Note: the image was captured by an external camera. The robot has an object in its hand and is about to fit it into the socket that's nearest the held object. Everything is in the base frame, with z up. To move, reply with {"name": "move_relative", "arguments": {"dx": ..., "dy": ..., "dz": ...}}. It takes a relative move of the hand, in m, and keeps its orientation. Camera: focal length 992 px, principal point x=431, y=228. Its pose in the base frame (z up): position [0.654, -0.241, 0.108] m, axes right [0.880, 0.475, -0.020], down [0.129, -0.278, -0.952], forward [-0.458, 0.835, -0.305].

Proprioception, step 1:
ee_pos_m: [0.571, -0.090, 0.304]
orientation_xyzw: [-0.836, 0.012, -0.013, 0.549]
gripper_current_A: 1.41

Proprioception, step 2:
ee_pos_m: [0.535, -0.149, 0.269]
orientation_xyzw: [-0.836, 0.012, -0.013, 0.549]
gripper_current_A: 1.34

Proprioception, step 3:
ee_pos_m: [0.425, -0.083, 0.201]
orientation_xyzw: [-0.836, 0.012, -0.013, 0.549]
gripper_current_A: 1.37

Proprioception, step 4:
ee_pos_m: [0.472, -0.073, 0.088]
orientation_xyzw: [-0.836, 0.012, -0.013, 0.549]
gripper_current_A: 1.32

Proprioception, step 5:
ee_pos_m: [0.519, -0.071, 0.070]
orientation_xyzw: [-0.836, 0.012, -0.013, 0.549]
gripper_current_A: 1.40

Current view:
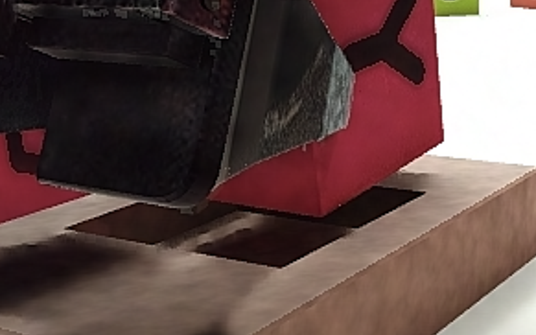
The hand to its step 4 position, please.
{"name": "move_relative", "arguments": {"dx": -0.047, "dy": -0.002, "dz": 0.018}}
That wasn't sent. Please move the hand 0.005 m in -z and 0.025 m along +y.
{"name": "move_relative", "arguments": {"dx": 0.000, "dy": 0.025, "dz": -0.005}}
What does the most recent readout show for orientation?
[-0.836, 0.012, -0.013, 0.549]
